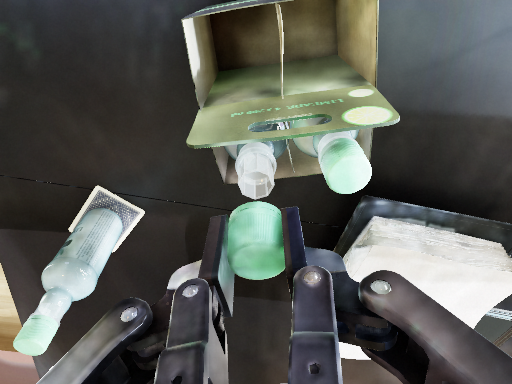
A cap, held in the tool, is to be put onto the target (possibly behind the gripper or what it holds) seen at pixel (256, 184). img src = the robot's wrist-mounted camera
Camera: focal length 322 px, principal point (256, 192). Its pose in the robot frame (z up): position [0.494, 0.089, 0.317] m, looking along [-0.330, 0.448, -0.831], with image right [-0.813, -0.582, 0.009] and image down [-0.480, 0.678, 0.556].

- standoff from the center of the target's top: 0.040 m
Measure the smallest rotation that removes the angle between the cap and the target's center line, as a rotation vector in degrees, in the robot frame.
[4, 4, 0]
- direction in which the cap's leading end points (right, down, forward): [-0.03, -0.64, 0.77]
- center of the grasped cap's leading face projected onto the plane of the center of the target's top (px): (255, 176)
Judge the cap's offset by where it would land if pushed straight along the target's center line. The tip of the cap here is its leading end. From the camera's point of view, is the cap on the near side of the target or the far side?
The near side.
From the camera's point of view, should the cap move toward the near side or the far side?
Toward the far side.
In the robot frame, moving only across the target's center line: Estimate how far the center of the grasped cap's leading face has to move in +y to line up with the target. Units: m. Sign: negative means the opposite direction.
0.004
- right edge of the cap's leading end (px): (284, 221)
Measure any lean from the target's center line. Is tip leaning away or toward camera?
toward
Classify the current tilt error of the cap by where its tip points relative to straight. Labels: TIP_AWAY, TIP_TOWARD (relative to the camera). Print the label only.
TIP_TOWARD
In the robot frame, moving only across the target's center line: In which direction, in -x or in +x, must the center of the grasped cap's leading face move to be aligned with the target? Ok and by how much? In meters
-x, 0.003 m
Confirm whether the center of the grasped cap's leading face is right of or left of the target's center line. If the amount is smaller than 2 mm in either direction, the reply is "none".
none
